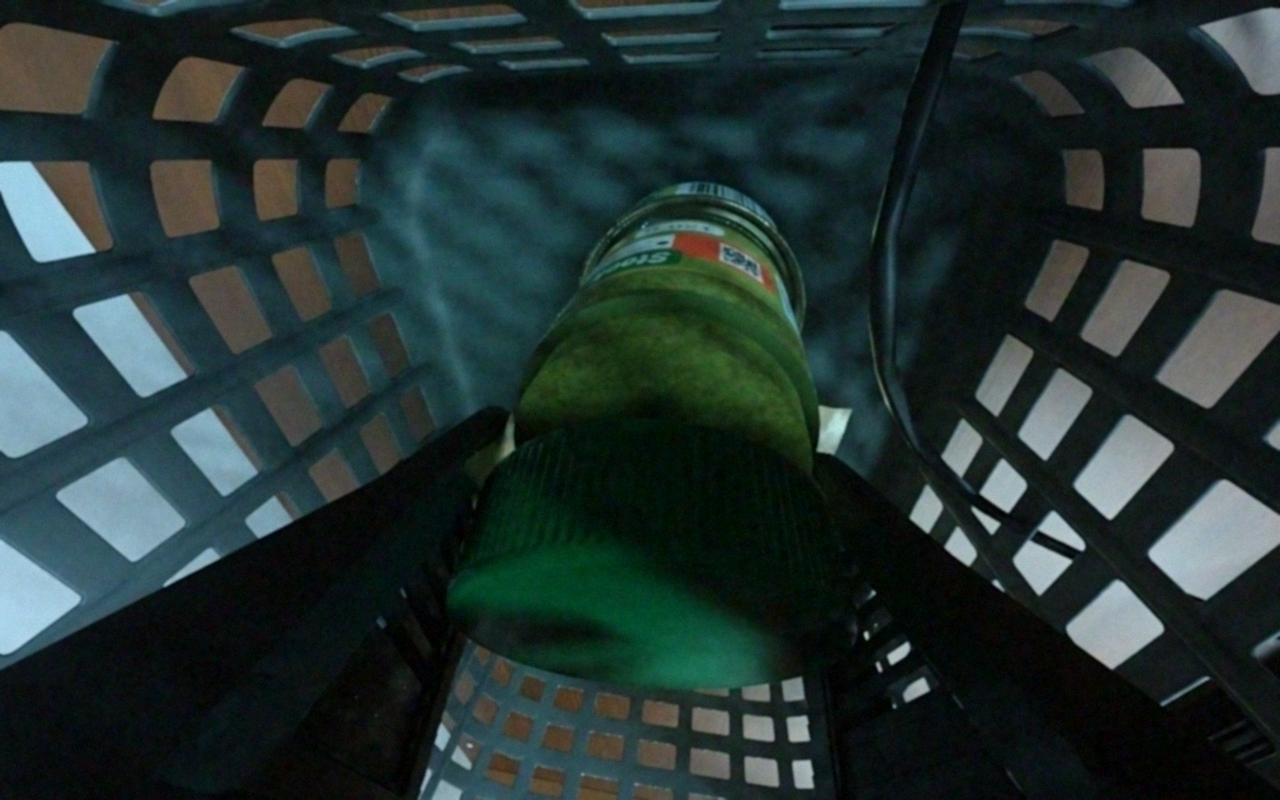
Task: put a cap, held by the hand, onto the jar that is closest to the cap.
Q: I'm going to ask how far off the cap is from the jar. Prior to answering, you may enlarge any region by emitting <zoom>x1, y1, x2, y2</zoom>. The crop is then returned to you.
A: <zoom>340, 170, 870, 700</zoom>
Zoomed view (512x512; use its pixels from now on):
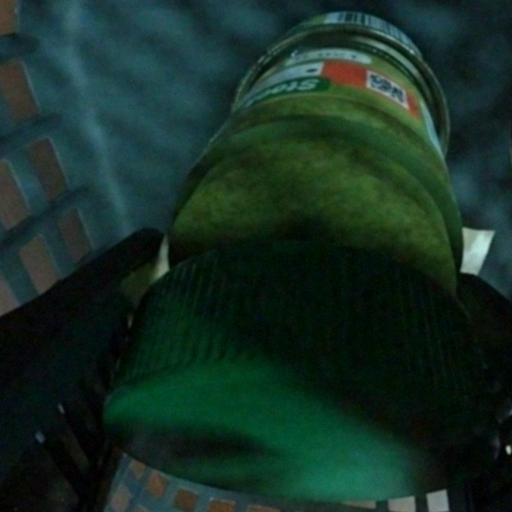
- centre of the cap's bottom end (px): (300, 348)
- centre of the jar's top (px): (304, 290)
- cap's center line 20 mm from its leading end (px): (295, 456)
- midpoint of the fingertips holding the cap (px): (306, 265)
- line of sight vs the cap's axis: 62°
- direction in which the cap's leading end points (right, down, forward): [0.07, -0.71, 0.70]
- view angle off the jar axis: 45°
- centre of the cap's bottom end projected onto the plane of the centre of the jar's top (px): (304, 322)

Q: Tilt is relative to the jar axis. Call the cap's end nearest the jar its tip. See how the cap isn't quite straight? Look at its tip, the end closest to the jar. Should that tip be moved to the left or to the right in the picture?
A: Right

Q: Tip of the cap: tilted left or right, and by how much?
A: Left by 6°

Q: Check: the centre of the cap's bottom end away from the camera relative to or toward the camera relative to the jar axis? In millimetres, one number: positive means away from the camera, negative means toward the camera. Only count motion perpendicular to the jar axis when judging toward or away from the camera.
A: 9.4

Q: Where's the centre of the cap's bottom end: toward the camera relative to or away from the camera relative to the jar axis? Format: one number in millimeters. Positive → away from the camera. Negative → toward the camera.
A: 9.4

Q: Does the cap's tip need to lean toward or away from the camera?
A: It needs to lean away from the camera.

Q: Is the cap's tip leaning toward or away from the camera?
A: It's leaning toward the camera.
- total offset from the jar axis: 9.5 mm
